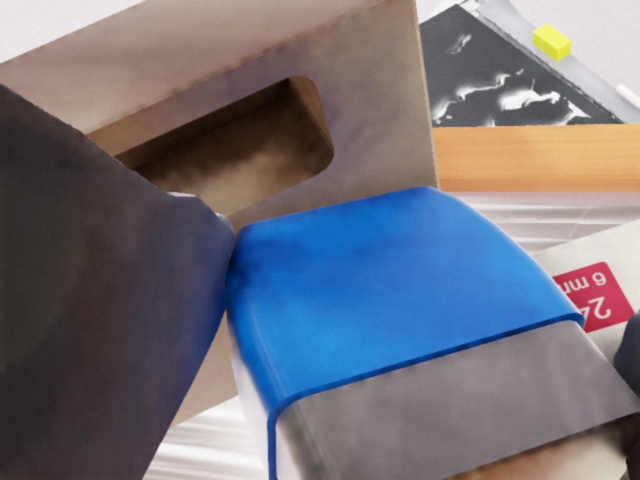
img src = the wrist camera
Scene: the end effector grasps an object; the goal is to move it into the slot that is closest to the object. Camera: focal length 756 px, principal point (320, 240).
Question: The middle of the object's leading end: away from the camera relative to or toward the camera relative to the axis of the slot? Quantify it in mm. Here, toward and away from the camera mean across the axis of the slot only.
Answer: Away, 17 mm
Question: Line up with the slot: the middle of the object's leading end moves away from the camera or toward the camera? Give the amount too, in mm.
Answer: Toward, 17 mm
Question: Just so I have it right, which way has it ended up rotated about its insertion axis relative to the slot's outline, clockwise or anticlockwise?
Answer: Clockwise
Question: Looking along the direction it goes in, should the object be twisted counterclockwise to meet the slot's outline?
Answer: Yes.
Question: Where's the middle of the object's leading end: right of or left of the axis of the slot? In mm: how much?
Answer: Right, 16 mm
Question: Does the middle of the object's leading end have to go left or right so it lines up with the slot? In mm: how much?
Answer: Left, 16 mm
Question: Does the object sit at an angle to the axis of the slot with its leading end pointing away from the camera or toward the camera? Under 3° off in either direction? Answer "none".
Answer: Away
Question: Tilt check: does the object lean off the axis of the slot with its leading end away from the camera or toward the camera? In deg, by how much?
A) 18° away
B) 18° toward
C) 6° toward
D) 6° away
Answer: D
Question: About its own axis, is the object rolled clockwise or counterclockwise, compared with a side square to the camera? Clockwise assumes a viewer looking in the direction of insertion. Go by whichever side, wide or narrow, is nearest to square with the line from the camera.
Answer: Clockwise
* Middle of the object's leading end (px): (333, 239)
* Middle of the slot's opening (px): (191, 181)
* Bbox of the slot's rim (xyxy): [15, 67, 338, 283]
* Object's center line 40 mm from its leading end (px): (447, 429)
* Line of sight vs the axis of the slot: 43°
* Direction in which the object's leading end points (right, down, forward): [-0.36, -0.62, 0.70]
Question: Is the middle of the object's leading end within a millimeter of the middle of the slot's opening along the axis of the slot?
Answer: No
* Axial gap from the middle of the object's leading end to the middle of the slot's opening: 10 mm
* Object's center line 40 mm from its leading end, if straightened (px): (449, 443)
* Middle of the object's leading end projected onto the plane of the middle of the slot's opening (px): (311, 200)
